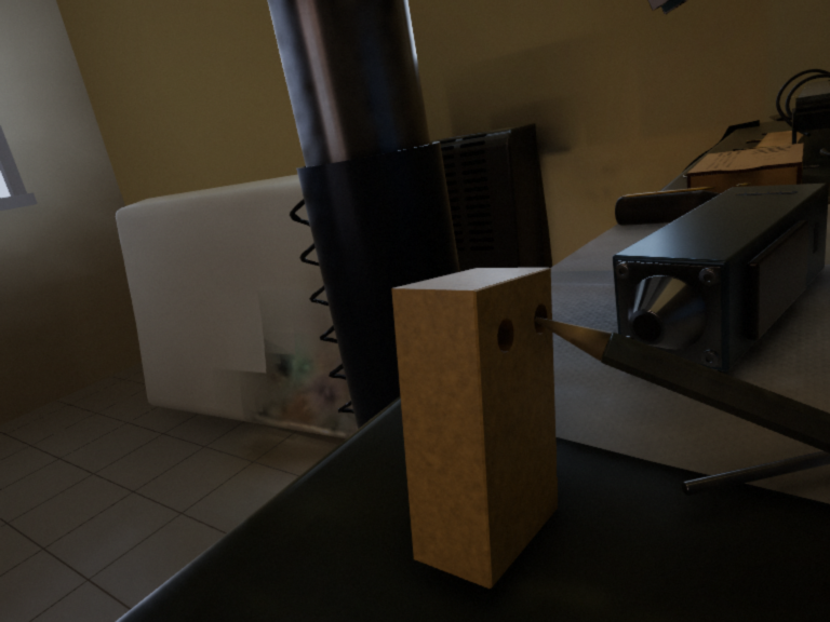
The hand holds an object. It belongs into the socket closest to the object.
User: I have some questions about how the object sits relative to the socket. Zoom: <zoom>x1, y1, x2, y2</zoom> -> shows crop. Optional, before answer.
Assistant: <zoom>420, 230, 680, 490</zoom>
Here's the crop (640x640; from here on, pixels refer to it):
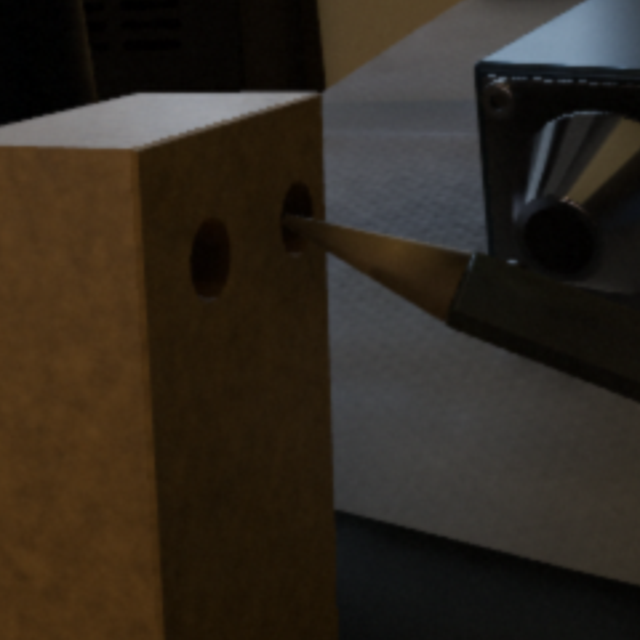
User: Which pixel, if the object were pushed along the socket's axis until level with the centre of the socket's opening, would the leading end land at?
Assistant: (238, 216)
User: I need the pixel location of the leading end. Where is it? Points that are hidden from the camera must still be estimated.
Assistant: (284, 219)
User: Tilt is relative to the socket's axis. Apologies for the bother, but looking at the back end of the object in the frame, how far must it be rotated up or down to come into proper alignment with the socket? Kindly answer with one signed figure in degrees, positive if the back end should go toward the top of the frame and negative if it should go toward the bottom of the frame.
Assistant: +17.8°
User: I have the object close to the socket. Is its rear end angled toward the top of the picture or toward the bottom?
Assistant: Bottom
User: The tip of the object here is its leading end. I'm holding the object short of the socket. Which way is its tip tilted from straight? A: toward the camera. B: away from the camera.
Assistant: A
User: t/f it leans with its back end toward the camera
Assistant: false
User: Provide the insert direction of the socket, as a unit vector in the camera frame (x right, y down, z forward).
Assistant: [-0.80, -0.04, 0.59]
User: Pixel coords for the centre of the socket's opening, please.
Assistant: (211, 259)
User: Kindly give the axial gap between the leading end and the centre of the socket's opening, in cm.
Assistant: 0.46
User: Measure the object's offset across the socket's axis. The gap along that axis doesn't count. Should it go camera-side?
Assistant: Yes.
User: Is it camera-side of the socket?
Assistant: No.
